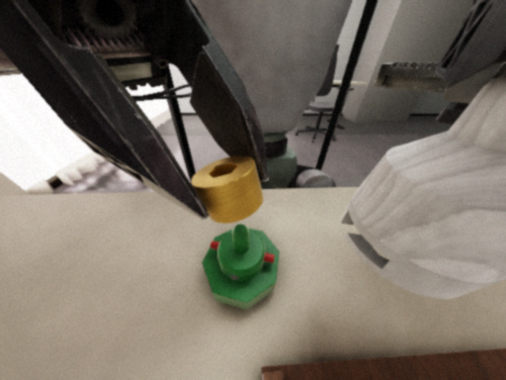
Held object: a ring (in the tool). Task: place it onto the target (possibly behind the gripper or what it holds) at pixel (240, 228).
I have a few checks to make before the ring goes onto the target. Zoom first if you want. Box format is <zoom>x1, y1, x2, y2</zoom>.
<zoom>180, 170, 280, 270</zoom>
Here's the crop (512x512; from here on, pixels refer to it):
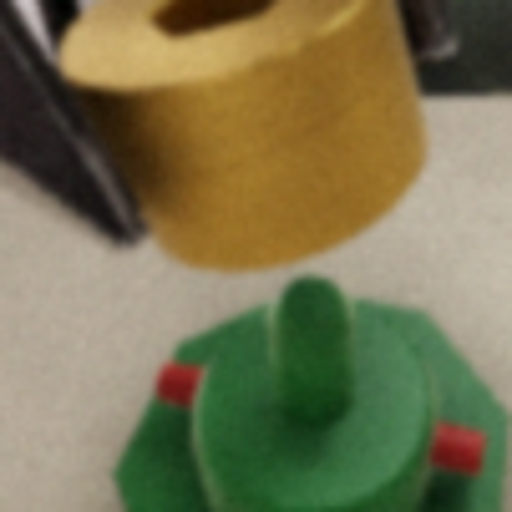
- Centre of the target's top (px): [310, 298]
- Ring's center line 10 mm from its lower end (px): [250, 70]
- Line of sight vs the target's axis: 38°
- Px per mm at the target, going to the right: 10.0
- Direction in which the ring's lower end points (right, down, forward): [0.23, 0.81, 0.53]
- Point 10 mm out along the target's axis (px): [306, 229]
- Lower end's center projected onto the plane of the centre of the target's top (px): [294, 284]
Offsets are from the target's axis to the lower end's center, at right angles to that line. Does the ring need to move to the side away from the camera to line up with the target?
No
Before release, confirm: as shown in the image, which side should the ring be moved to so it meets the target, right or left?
Right
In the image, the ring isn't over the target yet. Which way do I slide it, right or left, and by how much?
Right, 1.5 mm
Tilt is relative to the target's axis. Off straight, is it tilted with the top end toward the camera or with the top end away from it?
Top away
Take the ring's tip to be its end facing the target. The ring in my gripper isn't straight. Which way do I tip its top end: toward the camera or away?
Toward the camera.
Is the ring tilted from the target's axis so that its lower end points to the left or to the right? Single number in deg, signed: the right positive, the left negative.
14
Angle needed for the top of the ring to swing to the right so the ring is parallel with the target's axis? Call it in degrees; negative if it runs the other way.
14
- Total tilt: 15°
